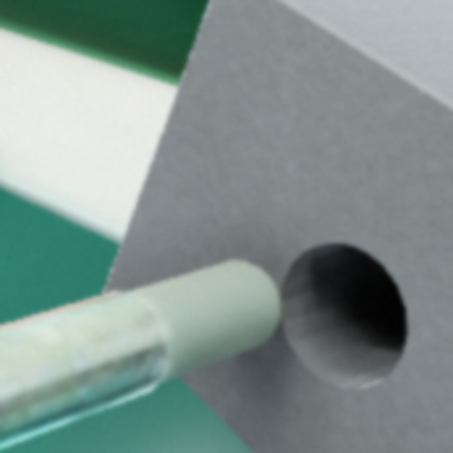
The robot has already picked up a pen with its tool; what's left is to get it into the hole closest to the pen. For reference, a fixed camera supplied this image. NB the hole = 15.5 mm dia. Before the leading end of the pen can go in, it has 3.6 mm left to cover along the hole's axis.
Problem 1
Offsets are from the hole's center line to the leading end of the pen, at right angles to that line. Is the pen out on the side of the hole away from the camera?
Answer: Yes
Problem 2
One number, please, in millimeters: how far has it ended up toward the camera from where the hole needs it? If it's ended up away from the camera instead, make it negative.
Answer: -8 mm
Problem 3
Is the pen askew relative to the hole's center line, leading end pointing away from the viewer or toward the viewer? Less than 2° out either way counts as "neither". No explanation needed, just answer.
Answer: neither
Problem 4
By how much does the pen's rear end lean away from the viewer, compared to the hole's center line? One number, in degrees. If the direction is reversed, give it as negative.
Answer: 0.6
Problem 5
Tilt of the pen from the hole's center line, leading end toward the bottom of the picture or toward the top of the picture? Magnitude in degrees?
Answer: 1.5° up
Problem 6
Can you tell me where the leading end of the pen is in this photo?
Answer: [250, 300]
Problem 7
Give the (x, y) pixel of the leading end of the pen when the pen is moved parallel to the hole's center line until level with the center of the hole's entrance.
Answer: [273, 294]
